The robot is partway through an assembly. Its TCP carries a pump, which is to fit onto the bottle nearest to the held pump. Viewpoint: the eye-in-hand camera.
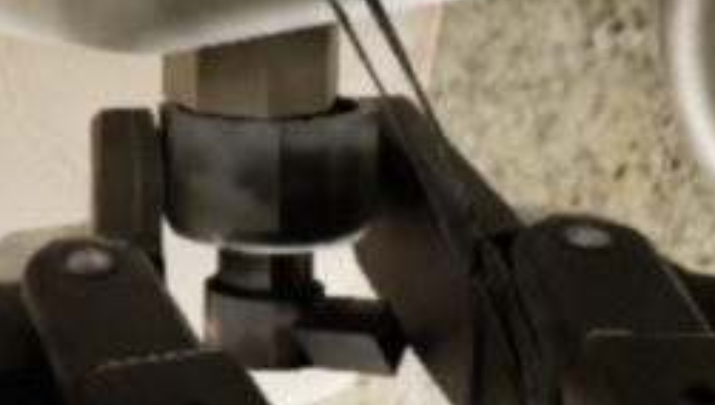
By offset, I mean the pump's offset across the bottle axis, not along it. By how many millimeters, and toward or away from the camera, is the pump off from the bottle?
5.5 mm away from the camera.
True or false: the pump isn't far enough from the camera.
False
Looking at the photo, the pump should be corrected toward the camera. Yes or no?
Yes
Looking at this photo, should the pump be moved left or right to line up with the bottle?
It should be moved left.
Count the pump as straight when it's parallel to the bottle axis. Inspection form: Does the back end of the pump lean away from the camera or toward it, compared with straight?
The back end leans 5° toward the camera.
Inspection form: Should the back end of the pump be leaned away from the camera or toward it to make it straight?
The back end should be leaned 5° away from the camera.
